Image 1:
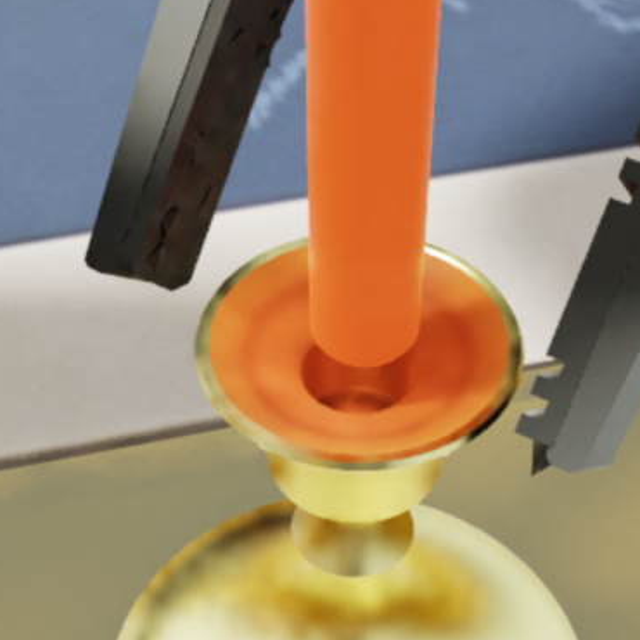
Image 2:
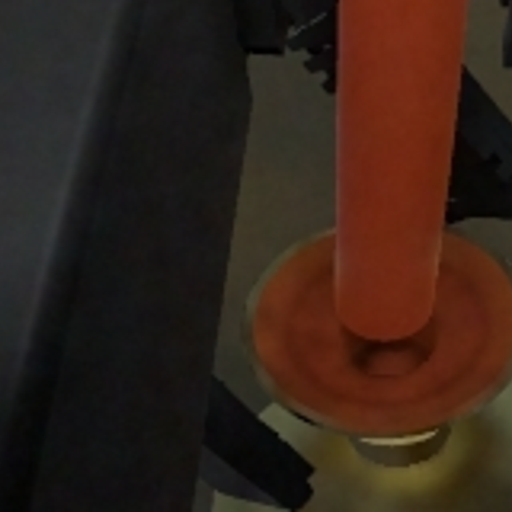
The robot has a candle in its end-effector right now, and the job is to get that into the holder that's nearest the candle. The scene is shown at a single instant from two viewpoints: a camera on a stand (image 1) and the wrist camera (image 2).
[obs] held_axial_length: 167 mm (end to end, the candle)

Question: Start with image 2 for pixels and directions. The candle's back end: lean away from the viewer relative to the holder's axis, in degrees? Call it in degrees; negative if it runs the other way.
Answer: -1
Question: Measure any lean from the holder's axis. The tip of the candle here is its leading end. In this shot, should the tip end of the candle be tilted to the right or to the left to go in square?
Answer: It should be tilted to the right.
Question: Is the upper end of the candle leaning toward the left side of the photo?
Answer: No
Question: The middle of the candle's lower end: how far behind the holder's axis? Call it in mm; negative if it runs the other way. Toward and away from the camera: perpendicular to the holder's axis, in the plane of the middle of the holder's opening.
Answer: +0.6
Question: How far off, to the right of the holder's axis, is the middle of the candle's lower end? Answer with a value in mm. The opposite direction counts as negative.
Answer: -0.1
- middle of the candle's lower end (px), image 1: (364, 328)
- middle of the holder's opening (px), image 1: (358, 339)
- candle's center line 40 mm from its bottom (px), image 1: (372, 30)
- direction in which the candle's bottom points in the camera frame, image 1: [0.03, 0.59, 0.81]
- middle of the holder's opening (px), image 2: (385, 316)
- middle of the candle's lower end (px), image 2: (383, 306)
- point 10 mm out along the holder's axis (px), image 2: (380, 272)
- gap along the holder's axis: 1.4 mm
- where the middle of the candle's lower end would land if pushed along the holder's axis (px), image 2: (384, 312)
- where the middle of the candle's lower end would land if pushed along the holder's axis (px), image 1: (364, 337)
